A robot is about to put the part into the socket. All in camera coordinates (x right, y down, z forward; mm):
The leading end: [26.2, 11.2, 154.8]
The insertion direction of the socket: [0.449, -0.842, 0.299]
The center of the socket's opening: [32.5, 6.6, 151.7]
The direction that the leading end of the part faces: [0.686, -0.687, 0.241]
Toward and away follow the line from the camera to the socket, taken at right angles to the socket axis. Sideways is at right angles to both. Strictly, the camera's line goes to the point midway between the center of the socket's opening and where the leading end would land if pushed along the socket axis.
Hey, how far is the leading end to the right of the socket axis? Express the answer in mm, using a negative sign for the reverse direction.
-4.3
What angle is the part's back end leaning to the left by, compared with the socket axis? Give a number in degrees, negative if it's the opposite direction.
+17
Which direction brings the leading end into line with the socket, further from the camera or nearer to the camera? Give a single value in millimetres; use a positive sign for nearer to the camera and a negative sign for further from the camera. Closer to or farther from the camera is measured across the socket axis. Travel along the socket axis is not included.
+4.2
